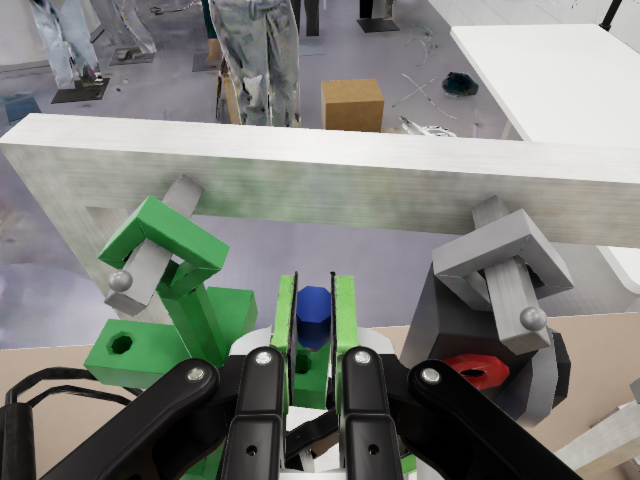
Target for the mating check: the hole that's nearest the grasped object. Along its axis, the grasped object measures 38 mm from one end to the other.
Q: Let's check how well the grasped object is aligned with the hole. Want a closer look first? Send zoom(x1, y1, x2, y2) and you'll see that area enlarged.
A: zoom(260, 290, 360, 390)
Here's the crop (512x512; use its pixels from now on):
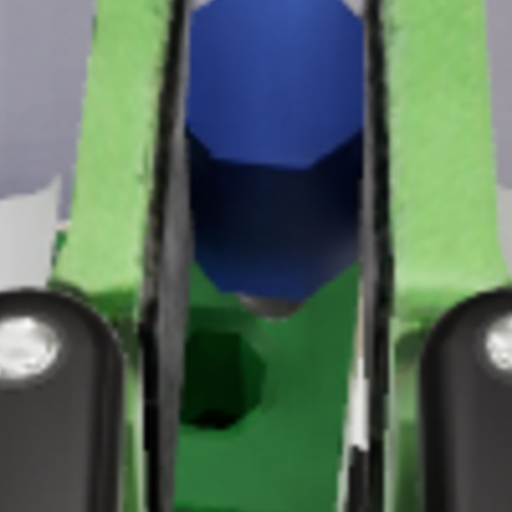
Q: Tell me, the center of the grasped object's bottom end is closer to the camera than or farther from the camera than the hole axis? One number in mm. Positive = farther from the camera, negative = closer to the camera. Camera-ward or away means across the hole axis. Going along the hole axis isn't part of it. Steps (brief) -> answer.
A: Lower end at (273, 302), hole at (211, 371)
Gap along the axis ≈ 3.3 mm
Pushed straight in, it lands at (274, 320)
Its miss has a component of 45.9 px farther from the camera
Scale that way ≈ 10.69 px/mm
Offset = 45.9 / 10.69 = 4.3 mm
So: 4.3
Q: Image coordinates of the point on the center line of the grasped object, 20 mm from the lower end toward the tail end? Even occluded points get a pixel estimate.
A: (273, 189)
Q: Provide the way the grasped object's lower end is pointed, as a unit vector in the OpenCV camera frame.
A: [-0.01, 0.66, 0.75]
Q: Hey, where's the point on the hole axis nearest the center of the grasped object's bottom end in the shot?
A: (210, 353)
